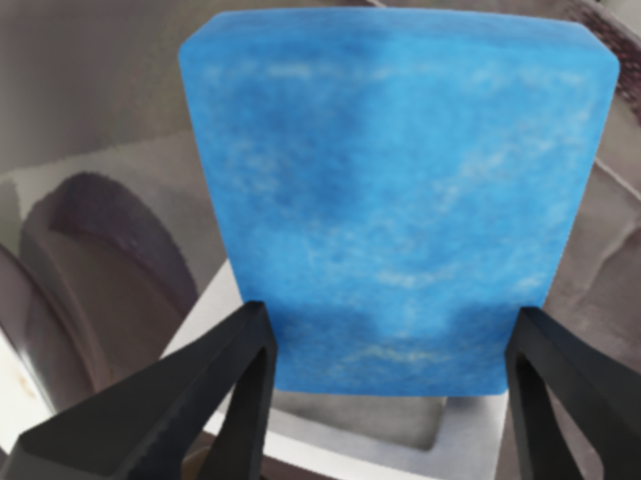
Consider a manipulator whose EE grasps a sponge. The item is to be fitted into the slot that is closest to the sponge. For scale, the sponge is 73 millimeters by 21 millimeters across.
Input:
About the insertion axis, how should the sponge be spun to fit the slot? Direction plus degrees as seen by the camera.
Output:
CW 15°

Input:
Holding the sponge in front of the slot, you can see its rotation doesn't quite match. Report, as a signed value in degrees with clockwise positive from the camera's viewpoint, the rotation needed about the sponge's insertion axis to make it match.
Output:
+15 degrees

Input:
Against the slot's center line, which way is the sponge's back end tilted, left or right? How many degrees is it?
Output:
1° right

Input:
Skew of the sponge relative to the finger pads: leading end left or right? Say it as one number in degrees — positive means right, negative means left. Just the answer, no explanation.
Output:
0

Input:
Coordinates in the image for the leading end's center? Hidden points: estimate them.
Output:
[390, 370]

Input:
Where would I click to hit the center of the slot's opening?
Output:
[326, 388]

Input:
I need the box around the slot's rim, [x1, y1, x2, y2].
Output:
[209, 329, 449, 453]

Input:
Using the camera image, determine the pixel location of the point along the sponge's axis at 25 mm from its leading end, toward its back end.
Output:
[391, 325]

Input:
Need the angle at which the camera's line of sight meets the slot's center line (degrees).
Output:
29

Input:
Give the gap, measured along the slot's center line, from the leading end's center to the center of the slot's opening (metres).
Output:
0.007

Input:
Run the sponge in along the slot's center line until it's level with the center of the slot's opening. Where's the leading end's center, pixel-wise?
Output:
[390, 381]

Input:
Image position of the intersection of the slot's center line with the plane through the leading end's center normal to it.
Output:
[323, 377]

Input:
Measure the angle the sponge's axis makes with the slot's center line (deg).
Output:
1

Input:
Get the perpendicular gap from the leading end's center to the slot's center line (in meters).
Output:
0.022
